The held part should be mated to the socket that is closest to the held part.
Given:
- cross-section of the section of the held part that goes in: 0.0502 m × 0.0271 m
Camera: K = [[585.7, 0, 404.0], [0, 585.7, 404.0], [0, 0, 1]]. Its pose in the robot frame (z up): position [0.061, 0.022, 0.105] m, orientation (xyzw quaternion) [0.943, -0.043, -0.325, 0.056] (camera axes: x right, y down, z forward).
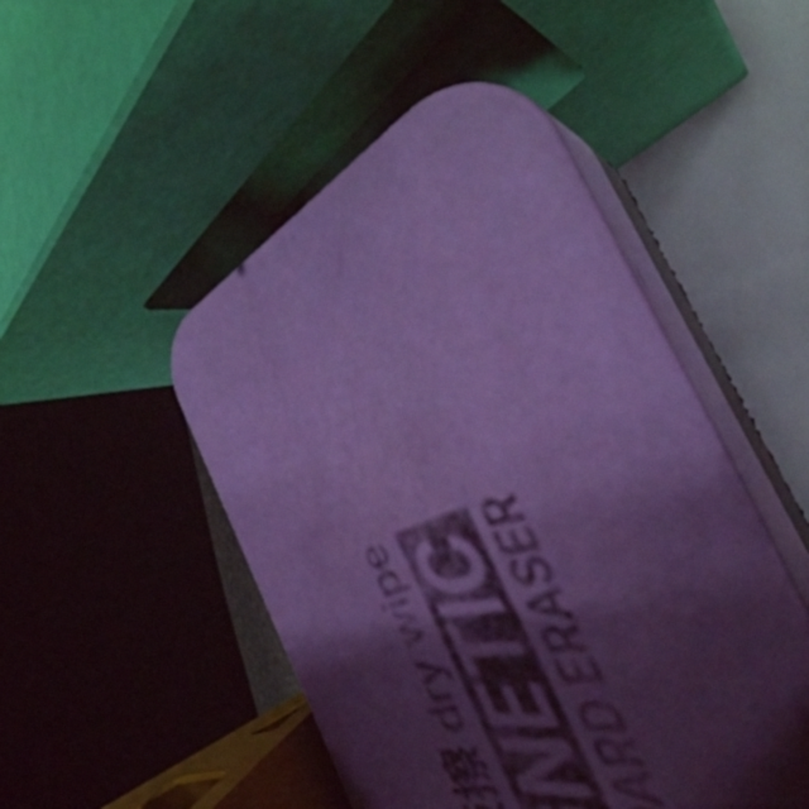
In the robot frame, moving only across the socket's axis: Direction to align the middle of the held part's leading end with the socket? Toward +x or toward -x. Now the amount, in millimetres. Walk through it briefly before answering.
Move to the right ≈ 0.1 mm, along [0.77, 0.31, -0.56]
Move away from the viewer ≈ 4.5 mm, along [-0.52, -0.21, -0.83]
x: 0.1 × 0.77 + 4.5 × -0.52 = -2.3 mm
So: 2.3 mm -x

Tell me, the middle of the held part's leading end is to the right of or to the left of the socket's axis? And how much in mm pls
0.1 mm left

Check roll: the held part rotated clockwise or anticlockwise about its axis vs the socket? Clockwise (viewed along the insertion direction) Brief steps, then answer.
Across its leading end, its midline runs from (254, 312) to (510, 105)
Matched to the socket, that would run from (265, 311) to (501, 100)
So it's rolled about 6° clockwise
So: clockwise

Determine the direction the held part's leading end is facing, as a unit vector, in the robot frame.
[-0.36, 0.93, 0.06]

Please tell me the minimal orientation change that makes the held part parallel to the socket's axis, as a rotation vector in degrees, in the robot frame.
[-3, -1, 1]

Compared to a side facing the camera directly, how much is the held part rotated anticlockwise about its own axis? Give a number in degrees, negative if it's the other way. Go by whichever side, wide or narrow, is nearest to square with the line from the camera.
28

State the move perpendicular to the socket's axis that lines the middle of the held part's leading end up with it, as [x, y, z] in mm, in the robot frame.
[-2.3, -0.9, -3.7]

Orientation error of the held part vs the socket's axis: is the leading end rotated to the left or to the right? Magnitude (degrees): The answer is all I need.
1 deg left

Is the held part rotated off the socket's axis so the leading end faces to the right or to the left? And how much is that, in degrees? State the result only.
1 deg left

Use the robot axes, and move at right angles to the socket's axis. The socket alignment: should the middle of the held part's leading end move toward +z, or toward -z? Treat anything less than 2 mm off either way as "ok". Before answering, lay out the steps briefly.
Move to the right ≈ 0.1 mm, along [0.77, 0.31, -0.56]
Move away from the viewer ≈ 4.5 mm, along [-0.52, -0.21, -0.83]
z: 0.1 × -0.56 + 4.5 × -0.83 = -3.8 mm
So: -z

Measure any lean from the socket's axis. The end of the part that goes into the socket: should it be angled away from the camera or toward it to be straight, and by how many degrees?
Away from the camera, 3°

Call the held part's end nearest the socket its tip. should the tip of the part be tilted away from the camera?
yes

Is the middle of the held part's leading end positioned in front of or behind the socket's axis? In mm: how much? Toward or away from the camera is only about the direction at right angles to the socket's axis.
4.5 mm in front

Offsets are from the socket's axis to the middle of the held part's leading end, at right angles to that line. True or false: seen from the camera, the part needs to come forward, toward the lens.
False
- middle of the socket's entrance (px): (351, 198)
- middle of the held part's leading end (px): (362, 225)
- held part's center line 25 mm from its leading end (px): (457, 422)
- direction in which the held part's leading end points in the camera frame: [-0.43, -0.90, 0.10]
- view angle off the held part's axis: 67 deg
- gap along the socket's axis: 5.9 mm
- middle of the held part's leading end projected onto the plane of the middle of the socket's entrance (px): (342, 181)
